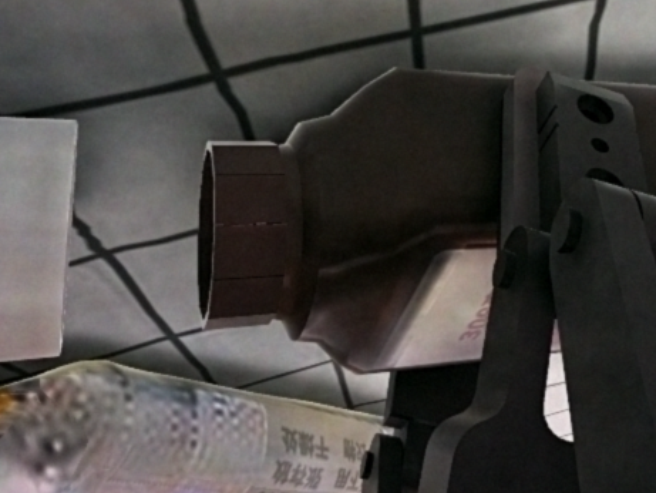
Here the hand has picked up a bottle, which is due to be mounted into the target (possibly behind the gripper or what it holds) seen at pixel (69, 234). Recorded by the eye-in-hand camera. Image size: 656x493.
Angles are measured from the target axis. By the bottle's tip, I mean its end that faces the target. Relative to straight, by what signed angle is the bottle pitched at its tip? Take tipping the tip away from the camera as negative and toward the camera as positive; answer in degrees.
-3°

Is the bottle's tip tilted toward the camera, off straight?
No.
